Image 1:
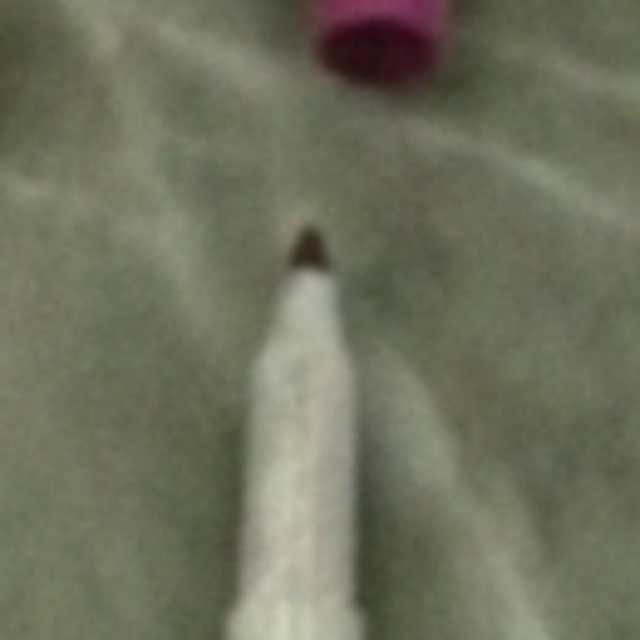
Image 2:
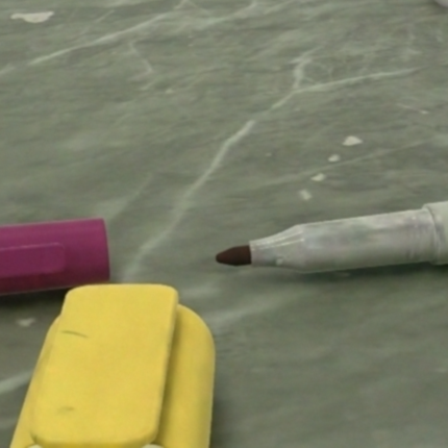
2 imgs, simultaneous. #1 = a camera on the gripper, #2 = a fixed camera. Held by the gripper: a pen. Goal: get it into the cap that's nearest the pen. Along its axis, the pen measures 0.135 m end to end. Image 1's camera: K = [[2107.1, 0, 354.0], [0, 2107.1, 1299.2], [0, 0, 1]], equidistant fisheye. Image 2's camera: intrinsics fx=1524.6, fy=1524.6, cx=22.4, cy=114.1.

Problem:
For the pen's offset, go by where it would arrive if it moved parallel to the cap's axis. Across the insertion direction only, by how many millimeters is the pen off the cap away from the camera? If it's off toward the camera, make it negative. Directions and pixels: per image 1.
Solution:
+1.5 mm
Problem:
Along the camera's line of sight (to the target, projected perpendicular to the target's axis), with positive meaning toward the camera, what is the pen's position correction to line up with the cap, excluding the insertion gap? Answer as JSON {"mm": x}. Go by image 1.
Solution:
{"mm": 1.5}
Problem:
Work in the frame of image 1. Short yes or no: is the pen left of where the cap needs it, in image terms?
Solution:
Yes
